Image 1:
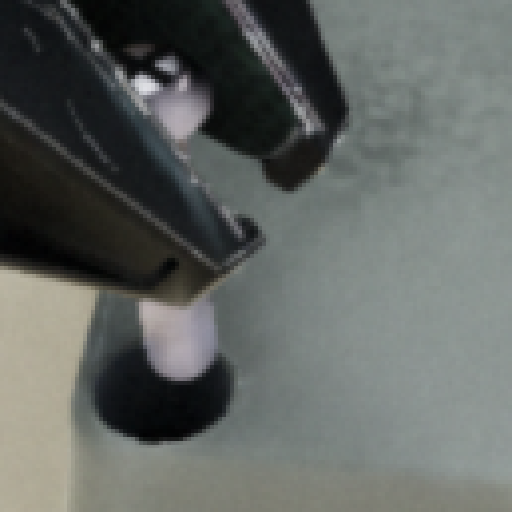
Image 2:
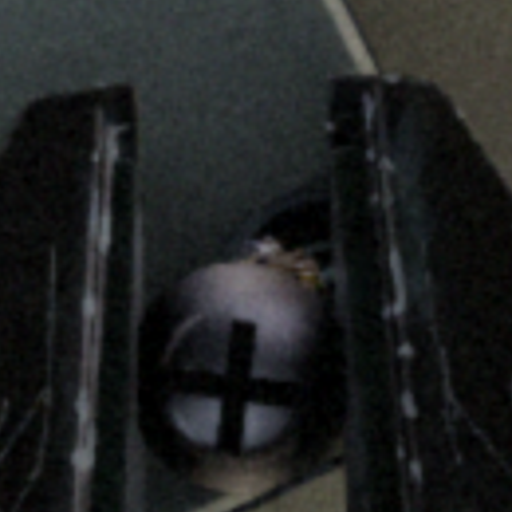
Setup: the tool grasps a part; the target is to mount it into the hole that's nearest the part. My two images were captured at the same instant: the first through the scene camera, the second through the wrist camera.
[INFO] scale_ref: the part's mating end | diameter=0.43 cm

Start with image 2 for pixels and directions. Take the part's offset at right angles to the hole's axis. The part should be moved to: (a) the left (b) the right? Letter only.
b
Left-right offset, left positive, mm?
1.8 mm
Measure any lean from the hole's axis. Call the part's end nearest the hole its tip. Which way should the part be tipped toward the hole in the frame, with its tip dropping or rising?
dropping
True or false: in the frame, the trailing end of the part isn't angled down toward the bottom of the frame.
False
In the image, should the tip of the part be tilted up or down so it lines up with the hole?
down
